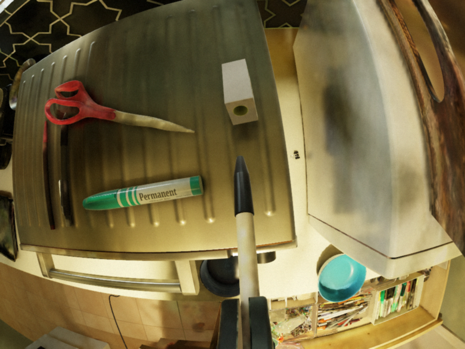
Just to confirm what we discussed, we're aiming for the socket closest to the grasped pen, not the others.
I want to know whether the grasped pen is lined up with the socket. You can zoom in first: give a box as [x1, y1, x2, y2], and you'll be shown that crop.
[180, 50, 330, 200]
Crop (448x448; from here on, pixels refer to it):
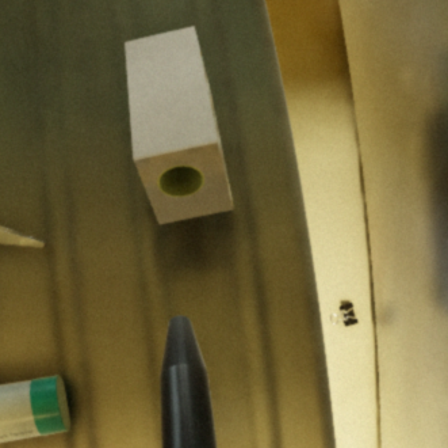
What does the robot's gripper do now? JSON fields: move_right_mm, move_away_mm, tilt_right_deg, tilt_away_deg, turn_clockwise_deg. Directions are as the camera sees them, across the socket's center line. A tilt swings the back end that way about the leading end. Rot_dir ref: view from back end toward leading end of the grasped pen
{"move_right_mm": 3.5, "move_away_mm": 5.1, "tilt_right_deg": 1, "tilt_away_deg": 7, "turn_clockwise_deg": 0}
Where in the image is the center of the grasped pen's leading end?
(179, 321)
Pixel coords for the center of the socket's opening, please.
(181, 181)
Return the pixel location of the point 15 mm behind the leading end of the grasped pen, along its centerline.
(185, 391)
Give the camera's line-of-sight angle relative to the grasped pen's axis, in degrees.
52
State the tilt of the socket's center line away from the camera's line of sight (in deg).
47
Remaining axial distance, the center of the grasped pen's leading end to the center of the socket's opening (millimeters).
38.7 mm
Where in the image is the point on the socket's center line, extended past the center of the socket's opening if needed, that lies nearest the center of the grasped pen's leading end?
(200, 333)
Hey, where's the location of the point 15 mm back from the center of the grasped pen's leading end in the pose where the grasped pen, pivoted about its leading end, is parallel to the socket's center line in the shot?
(187, 397)
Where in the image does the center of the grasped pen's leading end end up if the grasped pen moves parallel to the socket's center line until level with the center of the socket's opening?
(162, 167)
